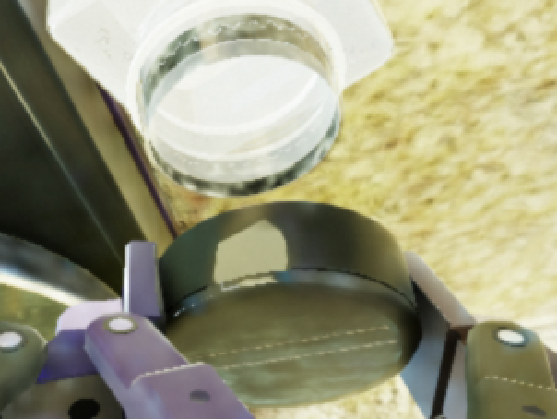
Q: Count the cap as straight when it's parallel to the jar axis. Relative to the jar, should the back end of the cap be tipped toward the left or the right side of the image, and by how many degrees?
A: Toward the right side, 4 degrees
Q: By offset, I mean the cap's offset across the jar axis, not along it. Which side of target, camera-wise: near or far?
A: Far.
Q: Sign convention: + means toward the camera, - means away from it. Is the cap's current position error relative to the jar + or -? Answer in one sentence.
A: The error is -.
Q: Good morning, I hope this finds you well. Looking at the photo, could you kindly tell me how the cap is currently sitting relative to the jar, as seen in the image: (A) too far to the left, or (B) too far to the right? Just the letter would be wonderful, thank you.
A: B
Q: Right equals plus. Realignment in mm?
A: -1.1 mm
